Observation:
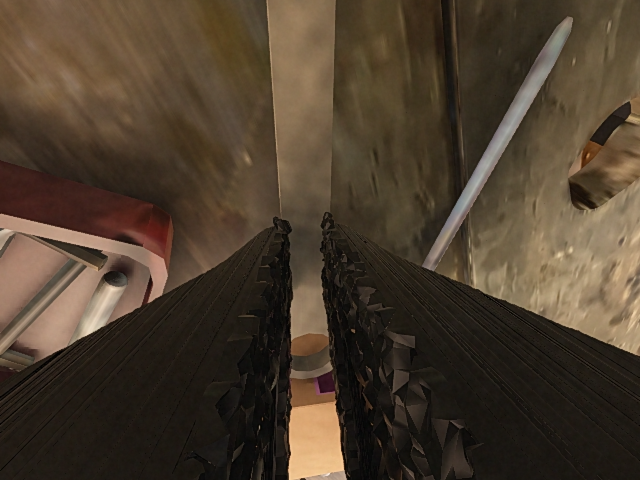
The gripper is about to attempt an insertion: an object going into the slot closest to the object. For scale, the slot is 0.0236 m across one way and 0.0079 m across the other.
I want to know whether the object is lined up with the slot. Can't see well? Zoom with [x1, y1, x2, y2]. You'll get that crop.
[150, 110, 430, 390]
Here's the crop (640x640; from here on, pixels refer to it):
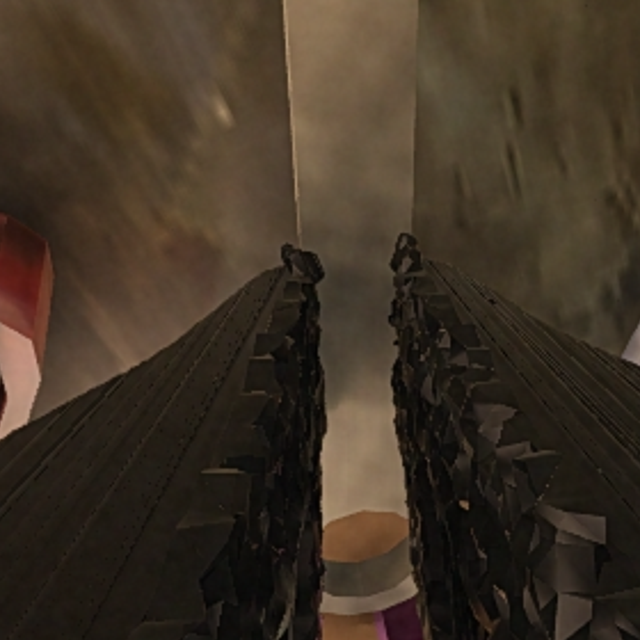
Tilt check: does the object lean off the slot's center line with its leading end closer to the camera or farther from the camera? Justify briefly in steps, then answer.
Leading end at [361, 594]
50 mm back along its center line: [355, 263]
If it were straight, that would be at [387, 284]
The difference has a component of 17.4 px farther from the camera
At about 5.76 px/mm, that's 17.4 / 5.76 = 3.0 mm
Its tail end leans asin(3.0 / 50) = 3° that way, so its leading end points closer to the camera
=> Closer
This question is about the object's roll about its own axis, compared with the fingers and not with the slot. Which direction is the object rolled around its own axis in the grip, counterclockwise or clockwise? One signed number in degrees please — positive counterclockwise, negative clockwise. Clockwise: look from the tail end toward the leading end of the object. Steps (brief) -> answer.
Across its leading end, its midline runs from [318, 600] to [403, 588]
Square in the fingers, that would run from [317, 596] to [404, 592]
So it's rolled about 6° counterclockwise
=> 6
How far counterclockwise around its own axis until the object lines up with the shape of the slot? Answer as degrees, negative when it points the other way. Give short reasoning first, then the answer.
Across its leading end, its midline runs from [318, 600] to [403, 588]
Matched to the slot, that would run from [318, 601] to [403, 588]
So it's rolled about 1° clockwise
=> 1
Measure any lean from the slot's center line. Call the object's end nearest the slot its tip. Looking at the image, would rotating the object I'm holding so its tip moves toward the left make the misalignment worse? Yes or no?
No
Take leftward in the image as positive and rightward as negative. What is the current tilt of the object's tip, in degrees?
-4°
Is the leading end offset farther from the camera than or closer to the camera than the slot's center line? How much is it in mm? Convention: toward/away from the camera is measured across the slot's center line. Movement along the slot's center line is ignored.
2.6 mm closer
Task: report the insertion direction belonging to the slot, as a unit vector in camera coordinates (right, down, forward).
[-0.07, 0.81, 0.58]
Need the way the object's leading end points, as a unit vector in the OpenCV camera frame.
[-0.01, 0.85, 0.52]
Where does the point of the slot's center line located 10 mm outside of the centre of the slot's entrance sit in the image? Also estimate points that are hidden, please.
[478, 563]
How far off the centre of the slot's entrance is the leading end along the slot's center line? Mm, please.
2.7 mm
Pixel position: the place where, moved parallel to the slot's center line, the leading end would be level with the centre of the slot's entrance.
[360, 606]
